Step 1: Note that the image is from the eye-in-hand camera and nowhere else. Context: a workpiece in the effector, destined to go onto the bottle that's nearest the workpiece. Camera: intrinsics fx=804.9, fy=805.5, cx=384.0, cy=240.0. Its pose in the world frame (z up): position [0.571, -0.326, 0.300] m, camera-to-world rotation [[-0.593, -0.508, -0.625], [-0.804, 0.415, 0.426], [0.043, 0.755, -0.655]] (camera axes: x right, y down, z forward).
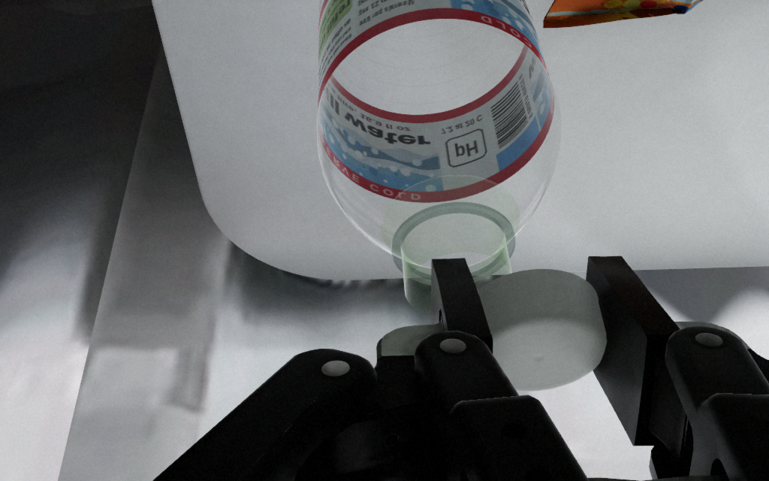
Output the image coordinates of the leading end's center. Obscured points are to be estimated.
(530, 311)
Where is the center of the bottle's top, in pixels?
(453, 249)
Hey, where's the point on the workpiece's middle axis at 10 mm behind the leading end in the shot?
(537, 353)
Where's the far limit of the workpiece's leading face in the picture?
(534, 348)
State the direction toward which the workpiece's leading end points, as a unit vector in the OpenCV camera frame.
[-0.03, -0.75, 0.66]
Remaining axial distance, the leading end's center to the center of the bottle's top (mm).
22 mm
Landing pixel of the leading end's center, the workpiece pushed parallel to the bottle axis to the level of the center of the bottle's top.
(513, 229)
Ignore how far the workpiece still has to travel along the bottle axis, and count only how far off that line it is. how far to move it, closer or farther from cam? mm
farther, 3 mm
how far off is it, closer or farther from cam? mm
closer, 3 mm
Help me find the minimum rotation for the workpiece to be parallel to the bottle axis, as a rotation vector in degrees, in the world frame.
[0, -1, 0]
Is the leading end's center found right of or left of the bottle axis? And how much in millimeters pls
Right, 14 mm
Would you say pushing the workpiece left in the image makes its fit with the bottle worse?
No
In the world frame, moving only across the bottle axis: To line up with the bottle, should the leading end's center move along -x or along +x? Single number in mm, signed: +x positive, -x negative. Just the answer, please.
3
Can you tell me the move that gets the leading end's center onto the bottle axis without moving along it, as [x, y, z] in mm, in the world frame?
[2.9, 14.0, 0.0]
